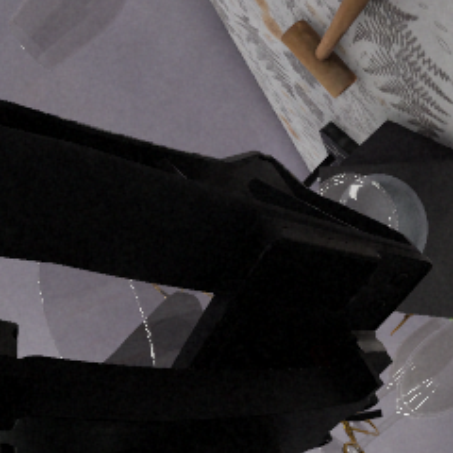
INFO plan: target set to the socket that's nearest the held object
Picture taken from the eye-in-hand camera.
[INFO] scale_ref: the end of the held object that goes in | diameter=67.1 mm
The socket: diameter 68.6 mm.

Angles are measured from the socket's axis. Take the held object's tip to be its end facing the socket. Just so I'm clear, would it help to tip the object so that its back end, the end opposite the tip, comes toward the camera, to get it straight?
No

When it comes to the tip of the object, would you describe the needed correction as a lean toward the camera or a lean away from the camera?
Toward

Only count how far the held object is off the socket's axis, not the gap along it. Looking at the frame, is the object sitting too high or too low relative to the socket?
Too high

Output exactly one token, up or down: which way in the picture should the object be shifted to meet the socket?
down

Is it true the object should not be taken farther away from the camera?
No
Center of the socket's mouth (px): [378, 226]
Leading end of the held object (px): [350, 222]
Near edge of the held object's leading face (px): [397, 211]
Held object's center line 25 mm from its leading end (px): [335, 228]
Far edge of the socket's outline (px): [341, 234]
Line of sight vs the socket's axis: 28°

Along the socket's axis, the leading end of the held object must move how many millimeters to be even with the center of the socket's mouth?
Can't tell exactly from this far: about 25 to 57 mm. A closer look would help.
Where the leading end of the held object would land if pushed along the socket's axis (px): [379, 217]
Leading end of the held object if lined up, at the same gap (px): [349, 233]
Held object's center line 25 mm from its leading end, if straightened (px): [329, 226]
